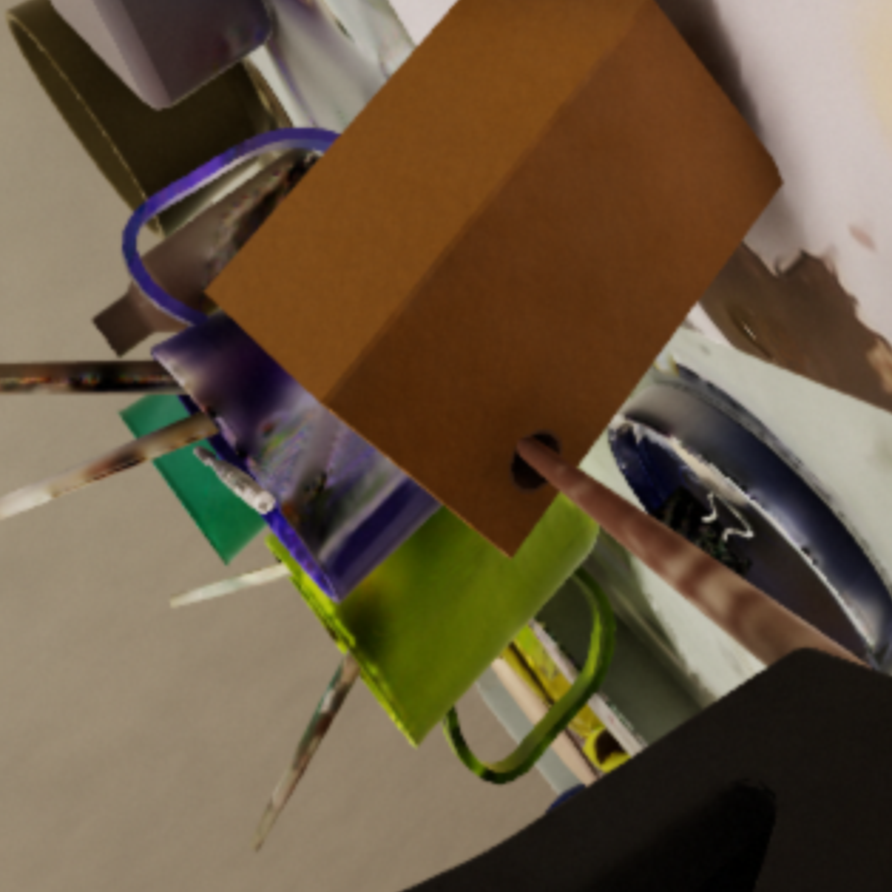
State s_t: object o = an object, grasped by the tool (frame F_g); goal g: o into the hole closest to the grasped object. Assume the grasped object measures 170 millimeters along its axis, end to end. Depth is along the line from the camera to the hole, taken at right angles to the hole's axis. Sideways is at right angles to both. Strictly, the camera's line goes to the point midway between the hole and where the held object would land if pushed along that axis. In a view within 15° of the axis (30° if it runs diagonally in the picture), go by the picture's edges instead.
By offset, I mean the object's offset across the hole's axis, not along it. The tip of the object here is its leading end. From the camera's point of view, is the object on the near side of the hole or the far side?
The near side.

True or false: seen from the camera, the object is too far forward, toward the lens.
True

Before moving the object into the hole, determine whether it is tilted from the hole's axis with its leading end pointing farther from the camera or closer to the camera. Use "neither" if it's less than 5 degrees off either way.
Farther

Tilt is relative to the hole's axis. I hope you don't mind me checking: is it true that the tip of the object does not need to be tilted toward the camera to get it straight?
No

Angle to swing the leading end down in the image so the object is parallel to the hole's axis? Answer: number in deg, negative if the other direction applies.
0
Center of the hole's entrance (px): (536, 461)
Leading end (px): (521, 443)
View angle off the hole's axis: 44 degrees
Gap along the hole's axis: 1.5 mm
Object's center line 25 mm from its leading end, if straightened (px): (631, 528)
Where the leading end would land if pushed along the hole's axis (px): (516, 438)
